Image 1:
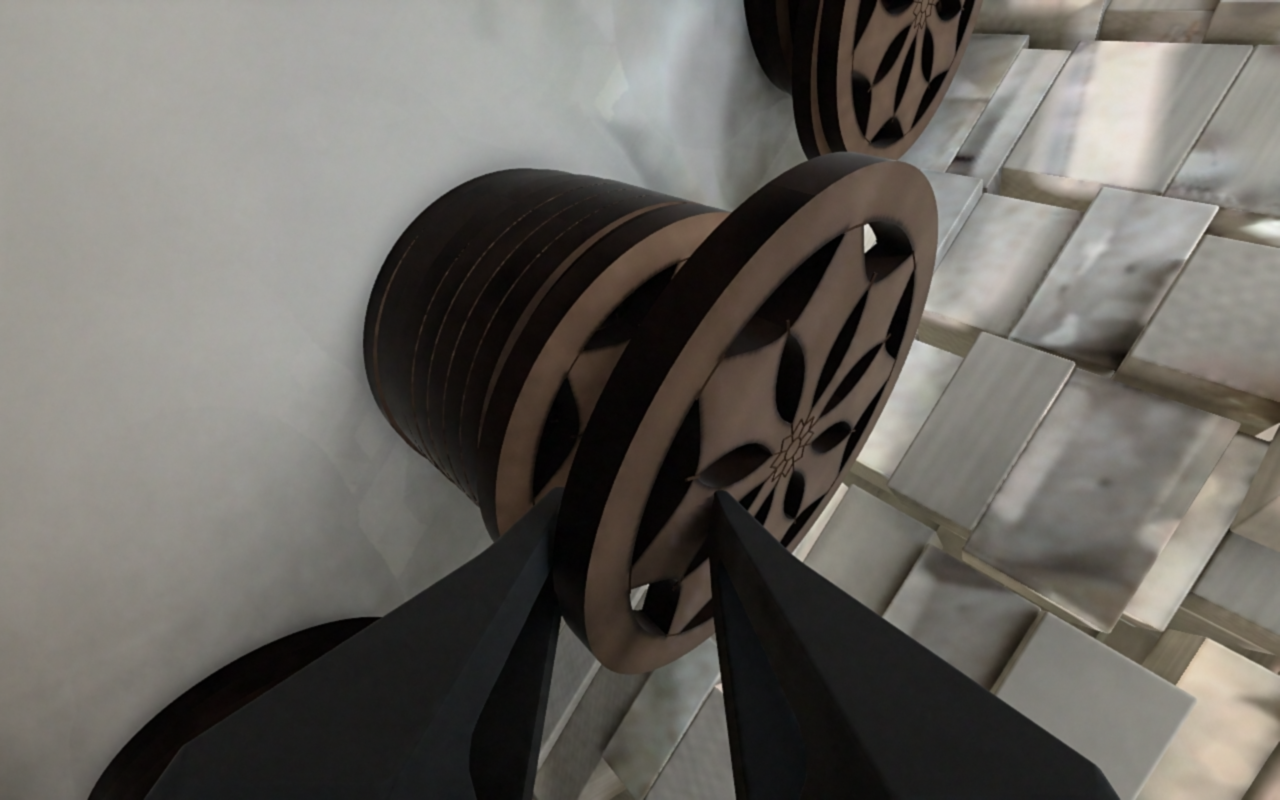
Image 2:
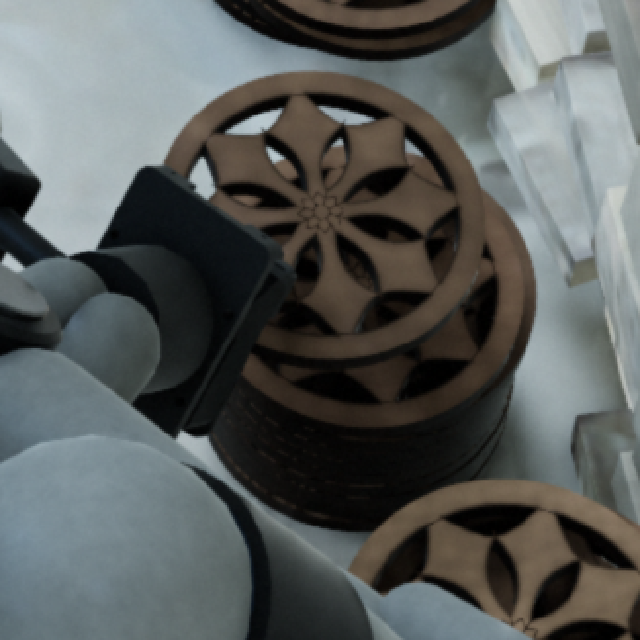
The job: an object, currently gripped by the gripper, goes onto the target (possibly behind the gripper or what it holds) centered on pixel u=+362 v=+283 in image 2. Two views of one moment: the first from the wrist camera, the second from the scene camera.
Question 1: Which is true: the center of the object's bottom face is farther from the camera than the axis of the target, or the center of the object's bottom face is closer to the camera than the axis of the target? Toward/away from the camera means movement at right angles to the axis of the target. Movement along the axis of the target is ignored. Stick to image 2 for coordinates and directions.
farther
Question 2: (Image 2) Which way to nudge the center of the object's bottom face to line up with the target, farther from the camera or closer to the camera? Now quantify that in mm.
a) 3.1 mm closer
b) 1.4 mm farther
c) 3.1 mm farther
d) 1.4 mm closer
a
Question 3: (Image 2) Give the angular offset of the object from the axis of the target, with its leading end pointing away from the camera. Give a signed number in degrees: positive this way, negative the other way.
0
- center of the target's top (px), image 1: (676, 422)
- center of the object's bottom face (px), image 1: (761, 430)
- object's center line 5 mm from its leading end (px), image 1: (777, 439)
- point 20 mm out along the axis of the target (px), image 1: (722, 451)
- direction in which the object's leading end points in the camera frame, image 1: [-0.69, -0.45, 0.56]
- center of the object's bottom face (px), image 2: (318, 223)
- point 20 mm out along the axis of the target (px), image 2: (366, 259)
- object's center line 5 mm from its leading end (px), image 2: (320, 217)
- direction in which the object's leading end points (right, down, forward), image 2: [-0.09, 0.50, 0.86]
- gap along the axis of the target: 35.7 mm
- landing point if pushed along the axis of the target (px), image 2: (311, 267)
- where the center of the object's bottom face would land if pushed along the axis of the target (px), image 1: (665, 375)
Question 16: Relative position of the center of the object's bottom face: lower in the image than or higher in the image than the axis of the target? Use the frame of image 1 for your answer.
higher
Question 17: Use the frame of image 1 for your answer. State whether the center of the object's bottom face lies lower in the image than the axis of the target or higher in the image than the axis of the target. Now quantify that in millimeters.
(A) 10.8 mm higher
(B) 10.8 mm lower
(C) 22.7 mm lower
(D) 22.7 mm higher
A
